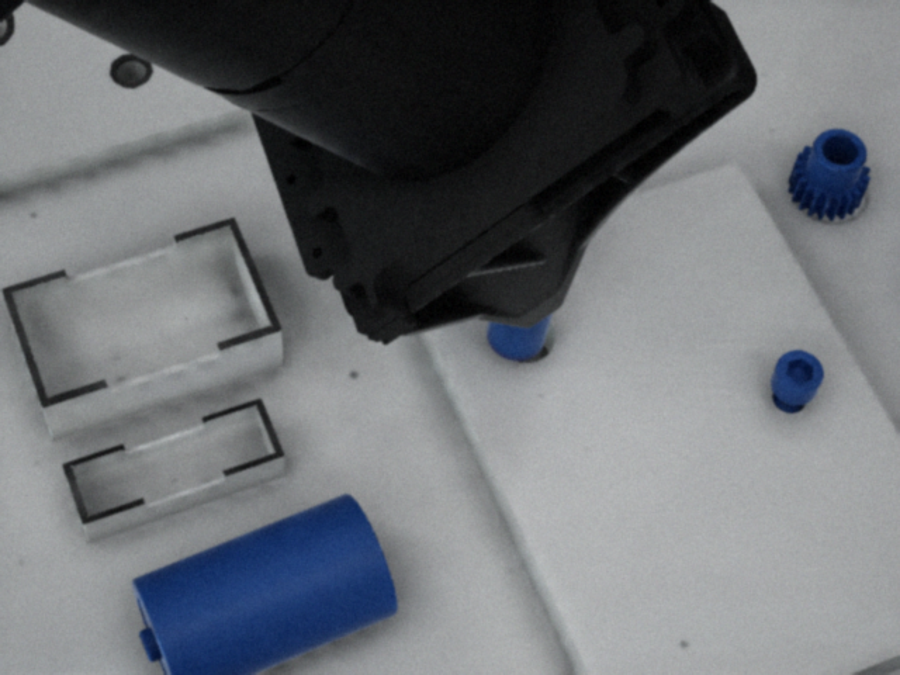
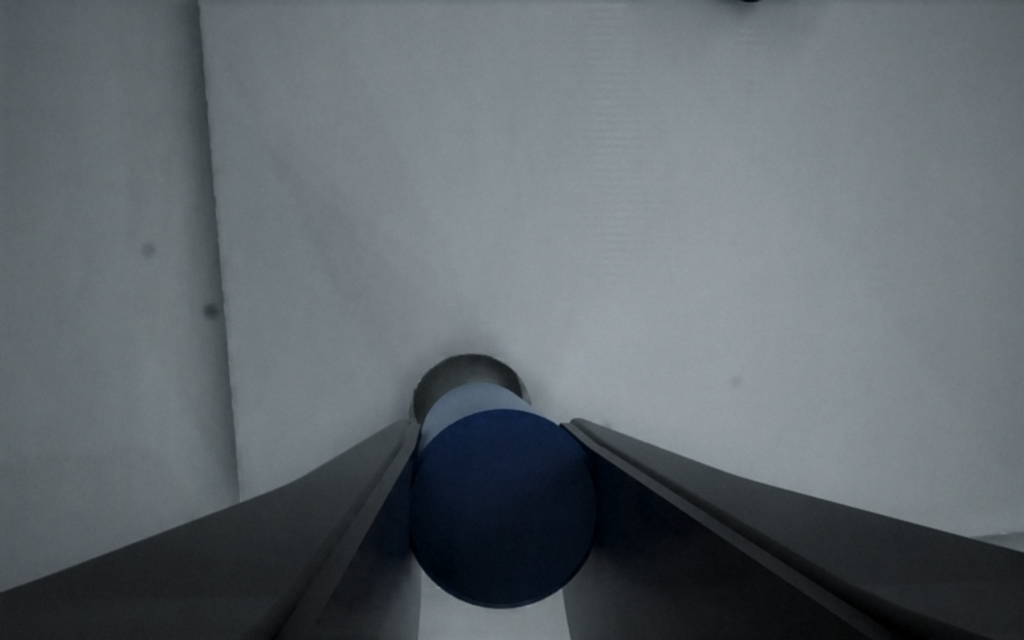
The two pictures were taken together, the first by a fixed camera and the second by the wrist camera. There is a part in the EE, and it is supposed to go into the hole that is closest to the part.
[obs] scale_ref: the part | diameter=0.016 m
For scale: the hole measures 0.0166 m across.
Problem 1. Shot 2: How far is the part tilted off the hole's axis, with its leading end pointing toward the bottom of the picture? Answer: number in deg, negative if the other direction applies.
3.5
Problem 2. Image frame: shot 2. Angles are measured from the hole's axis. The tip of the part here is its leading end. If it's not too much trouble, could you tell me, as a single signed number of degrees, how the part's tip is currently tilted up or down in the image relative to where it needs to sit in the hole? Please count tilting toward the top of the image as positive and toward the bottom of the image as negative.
-3.5°
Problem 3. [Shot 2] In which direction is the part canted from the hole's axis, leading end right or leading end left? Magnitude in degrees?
0.0°
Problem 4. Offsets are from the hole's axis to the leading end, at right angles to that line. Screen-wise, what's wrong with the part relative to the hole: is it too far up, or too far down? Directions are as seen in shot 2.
It's too far down on the screen.
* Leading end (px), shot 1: (515, 336)
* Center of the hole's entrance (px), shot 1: (524, 335)
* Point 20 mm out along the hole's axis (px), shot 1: (530, 297)
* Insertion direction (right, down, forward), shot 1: [-0.05, 0.50, 0.86]
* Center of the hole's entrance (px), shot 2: (470, 415)
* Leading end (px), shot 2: (479, 441)
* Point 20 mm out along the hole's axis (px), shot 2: (475, 439)
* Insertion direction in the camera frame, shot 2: [-0.08, -0.03, 1.00]
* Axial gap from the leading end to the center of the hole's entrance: 2.9 mm
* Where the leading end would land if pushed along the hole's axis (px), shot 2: (478, 437)
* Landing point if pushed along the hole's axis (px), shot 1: (514, 341)
